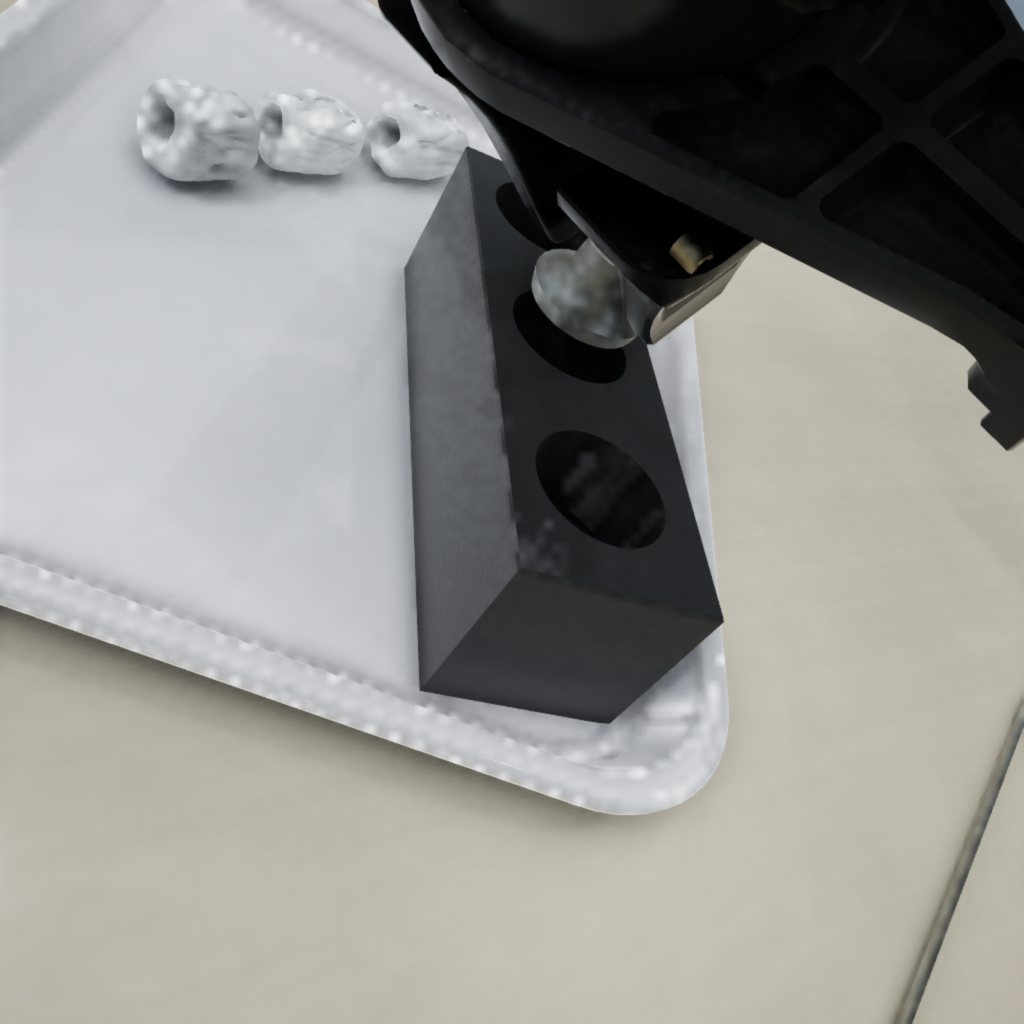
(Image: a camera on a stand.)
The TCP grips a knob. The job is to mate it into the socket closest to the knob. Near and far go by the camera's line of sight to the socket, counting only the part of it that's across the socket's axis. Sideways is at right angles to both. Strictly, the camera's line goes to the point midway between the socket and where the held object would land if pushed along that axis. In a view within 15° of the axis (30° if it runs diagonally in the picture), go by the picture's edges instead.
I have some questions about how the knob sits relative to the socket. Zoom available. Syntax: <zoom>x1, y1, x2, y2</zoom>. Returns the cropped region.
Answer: <zoom>480, 190, 720, 430</zoom>
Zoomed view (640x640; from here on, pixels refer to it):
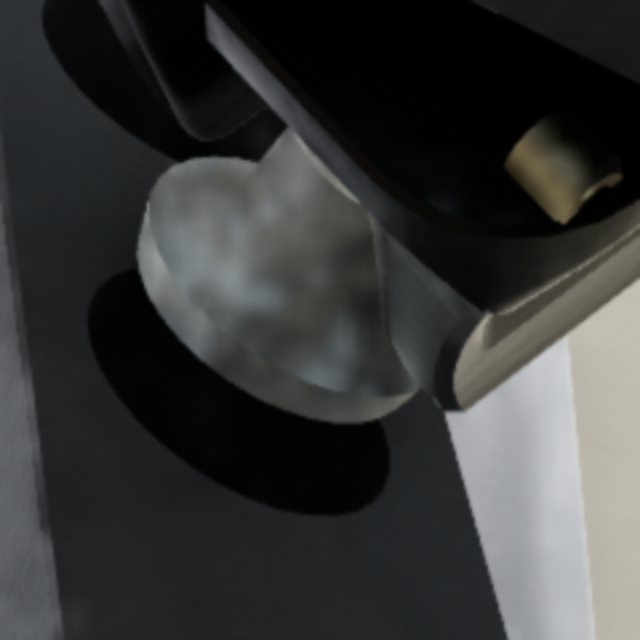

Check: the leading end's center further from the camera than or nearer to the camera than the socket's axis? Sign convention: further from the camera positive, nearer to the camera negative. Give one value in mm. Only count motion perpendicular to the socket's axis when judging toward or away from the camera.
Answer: 7.7

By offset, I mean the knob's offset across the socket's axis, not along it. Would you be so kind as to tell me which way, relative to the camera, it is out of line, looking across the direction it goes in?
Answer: Away from the camera

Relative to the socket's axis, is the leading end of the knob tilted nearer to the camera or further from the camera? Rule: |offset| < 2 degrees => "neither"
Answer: Further

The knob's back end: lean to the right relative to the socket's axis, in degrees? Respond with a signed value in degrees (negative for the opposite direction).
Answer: -1
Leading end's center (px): [276, 309]
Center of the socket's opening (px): [241, 388]
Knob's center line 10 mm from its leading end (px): [336, 218]
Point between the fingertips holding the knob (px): [412, 171]
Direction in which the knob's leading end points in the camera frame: [-0.43, 0.59, 0.69]
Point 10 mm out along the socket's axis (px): [304, 297]
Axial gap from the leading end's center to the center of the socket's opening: 3.6 mm
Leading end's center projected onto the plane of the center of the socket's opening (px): [255, 341]
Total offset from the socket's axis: 7.8 mm
